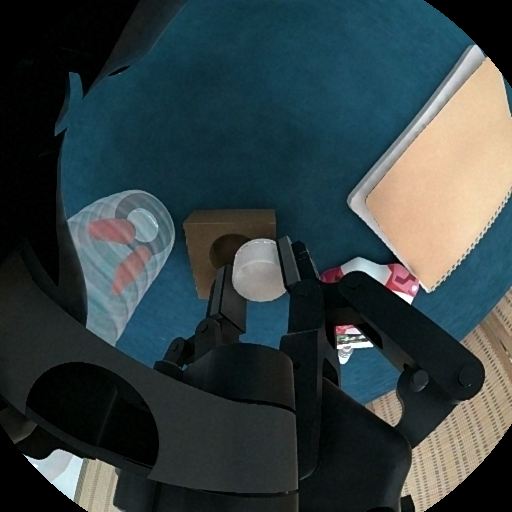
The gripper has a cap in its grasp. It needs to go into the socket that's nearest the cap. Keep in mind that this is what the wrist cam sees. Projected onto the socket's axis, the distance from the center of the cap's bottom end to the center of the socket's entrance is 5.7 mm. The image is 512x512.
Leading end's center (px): x=261, y=260
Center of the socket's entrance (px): x=234, y=256
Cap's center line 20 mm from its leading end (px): x=262, y=283
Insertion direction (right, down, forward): [0.04, -0.53, 0.85]
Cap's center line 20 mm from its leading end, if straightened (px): x=260, y=281
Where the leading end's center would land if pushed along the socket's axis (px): x=261, y=255
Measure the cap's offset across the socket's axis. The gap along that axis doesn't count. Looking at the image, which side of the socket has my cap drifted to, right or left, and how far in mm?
Right, 16.8 mm
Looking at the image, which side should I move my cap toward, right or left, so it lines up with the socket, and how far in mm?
Left, 16.8 mm
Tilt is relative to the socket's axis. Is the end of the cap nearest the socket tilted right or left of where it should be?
left
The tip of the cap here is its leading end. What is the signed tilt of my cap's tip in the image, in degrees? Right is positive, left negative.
-4°
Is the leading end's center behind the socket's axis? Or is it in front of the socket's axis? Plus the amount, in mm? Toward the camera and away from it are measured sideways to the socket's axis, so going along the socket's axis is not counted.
In front, 3.8 mm
